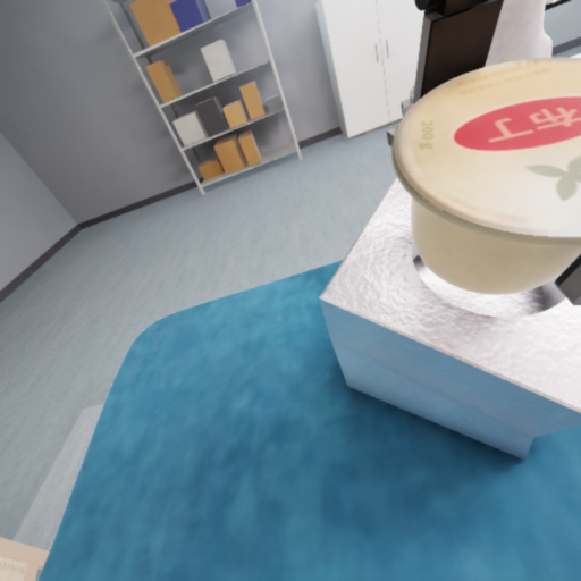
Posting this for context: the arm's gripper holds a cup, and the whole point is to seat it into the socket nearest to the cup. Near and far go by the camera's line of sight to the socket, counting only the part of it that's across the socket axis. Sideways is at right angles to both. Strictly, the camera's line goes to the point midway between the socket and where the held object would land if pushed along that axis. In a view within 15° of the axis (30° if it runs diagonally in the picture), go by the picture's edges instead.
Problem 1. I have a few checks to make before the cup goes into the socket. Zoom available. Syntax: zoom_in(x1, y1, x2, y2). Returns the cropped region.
zoom_in(221, 70, 581, 430)
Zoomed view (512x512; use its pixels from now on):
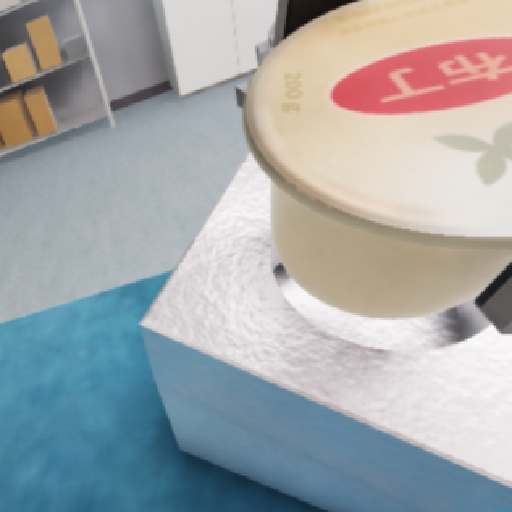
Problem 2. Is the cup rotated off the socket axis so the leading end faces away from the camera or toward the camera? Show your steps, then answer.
Leading end at x=373, y=242
50 mm back along its center line: x=447, y=85
If it were straight, that would be at x=452, y=81
The difference has a component of 4.7 px toward the camera
At about 3.33 px/mm, that's 4.7 / 3.33 = 1.4 mm
Its back end leans asin(1.4 / 50) = 2° that way, so its leading end points away from the camera
Answer: away
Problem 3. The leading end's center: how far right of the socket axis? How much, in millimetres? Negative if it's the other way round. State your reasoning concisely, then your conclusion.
Leading end at x=373, y=242, socket at x=381, y=257
Gap along the axis ≈ 4.8 mm
Pushed straight in, it lands at x=368, y=252
Its miss has a component of 14.1 px left
Scale that way ≈ 3.74 px/mm
Offset = 14.1 / 3.74 = 3.8 mm
Answer: -3.8
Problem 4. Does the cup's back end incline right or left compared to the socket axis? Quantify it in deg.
left, 1 deg
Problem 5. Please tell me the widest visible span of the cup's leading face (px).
209 px
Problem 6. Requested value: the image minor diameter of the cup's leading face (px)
143 px
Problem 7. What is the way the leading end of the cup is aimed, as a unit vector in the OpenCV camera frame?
[0.24, 0.49, 0.84]
